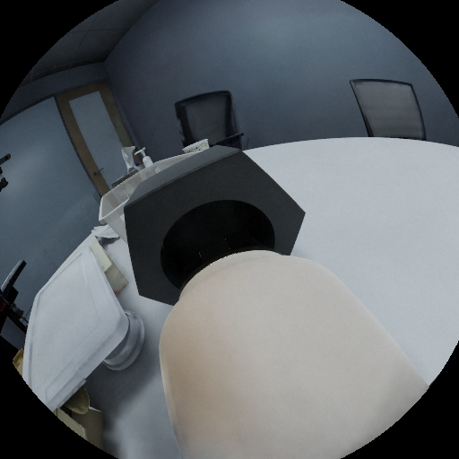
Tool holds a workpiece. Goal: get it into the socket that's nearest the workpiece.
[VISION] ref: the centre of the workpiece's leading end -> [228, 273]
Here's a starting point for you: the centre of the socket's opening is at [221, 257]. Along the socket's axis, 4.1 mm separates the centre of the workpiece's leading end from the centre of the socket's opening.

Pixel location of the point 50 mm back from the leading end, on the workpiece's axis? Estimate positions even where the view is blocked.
[260, 343]
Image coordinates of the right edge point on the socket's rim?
[274, 233]
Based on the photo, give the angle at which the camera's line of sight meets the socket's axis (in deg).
41.1°
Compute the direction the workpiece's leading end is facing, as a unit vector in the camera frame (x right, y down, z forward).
[-0.30, -0.48, 0.82]
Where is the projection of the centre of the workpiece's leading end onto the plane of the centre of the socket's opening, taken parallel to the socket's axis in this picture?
[226, 269]
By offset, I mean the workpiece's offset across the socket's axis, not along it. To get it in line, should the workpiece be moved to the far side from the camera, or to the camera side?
To the camera side, 11.8 mm.
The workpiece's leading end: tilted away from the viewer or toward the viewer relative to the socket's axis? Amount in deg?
Toward, 0.5°
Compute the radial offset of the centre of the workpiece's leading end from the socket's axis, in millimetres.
11.9 mm
